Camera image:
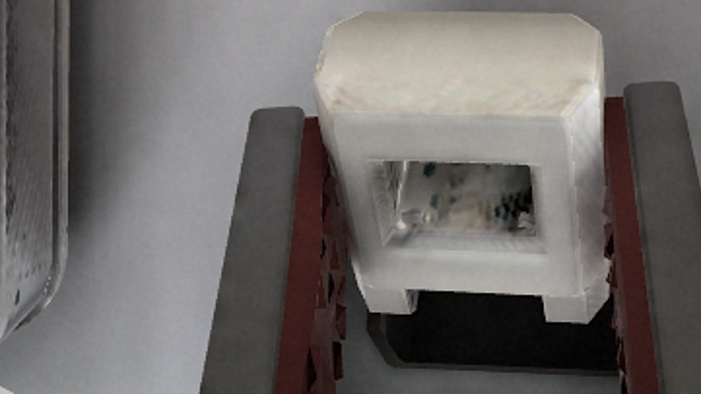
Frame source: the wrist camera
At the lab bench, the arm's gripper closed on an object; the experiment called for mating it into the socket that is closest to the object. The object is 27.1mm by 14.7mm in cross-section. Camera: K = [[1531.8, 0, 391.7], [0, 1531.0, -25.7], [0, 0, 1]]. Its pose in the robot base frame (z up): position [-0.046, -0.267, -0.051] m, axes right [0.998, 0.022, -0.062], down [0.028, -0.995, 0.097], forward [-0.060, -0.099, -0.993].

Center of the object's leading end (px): (485, 283)
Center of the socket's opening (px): (510, 309)
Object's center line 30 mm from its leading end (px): (457, 83)
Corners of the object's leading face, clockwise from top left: (375, 239), (611, 248), (605, 332), (358, 319)
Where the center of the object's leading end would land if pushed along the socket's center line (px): (484, 311)
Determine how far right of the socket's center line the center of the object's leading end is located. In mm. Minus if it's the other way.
-2.8
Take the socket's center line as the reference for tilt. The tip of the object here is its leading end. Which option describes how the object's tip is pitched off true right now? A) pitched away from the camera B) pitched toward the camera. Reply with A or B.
A
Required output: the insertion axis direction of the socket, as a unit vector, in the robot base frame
[0.00, -0.87, -0.49]
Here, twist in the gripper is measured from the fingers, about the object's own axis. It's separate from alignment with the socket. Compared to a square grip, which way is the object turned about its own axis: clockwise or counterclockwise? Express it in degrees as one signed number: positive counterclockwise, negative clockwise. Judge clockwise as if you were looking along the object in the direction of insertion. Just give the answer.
-7.5
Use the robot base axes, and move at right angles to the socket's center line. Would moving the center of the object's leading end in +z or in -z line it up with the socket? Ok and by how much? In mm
-z, 0.3 mm
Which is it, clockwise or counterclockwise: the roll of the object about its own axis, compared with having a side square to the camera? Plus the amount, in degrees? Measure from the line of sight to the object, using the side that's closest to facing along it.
Clockwise, 12.9 degrees
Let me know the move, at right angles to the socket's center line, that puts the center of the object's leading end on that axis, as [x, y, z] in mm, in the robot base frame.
[2.8, 0.2, -0.3]
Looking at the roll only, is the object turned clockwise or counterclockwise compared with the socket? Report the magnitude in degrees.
Clockwise, 5.9 degrees
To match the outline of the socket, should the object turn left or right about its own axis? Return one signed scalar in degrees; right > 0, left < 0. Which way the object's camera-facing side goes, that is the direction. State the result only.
5.9
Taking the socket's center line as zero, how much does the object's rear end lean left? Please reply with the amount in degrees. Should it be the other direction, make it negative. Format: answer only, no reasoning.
6.4
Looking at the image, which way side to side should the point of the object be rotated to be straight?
Left
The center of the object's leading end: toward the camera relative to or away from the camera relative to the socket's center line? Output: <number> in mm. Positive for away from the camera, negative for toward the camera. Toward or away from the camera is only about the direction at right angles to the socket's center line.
-0.5
